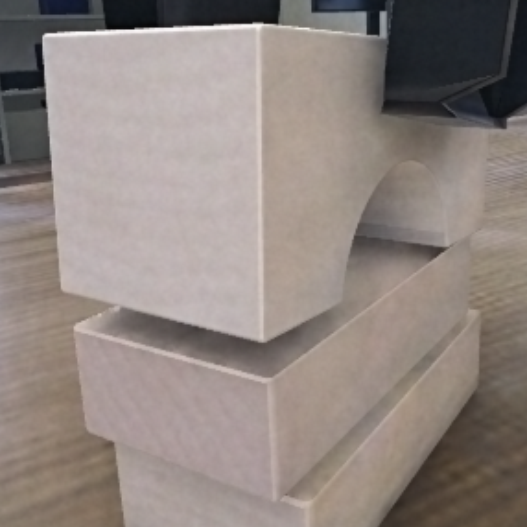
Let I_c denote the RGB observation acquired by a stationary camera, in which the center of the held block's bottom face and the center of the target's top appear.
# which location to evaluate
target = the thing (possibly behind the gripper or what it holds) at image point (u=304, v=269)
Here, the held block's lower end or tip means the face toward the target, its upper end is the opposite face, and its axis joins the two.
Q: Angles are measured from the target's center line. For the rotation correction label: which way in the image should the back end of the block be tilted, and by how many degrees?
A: Left, 2°
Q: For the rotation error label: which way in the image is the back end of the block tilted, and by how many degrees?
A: Right, 2°
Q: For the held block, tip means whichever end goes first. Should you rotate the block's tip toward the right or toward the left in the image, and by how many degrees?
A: Toward the right, 2°
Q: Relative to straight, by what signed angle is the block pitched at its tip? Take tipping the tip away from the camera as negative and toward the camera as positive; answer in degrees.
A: +3°
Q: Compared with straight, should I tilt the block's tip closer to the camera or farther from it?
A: Farther from the camera.
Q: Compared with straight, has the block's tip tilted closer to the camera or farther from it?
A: Closer to the camera.
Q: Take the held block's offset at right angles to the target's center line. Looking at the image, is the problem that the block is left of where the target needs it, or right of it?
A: It's right of it.
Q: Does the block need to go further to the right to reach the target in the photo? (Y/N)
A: N
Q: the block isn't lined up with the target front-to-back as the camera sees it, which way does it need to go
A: back, away from the camera
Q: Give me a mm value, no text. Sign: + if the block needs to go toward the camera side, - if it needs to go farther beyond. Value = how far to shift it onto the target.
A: -1.5
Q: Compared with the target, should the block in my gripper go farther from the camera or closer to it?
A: It should go farther from the camera.
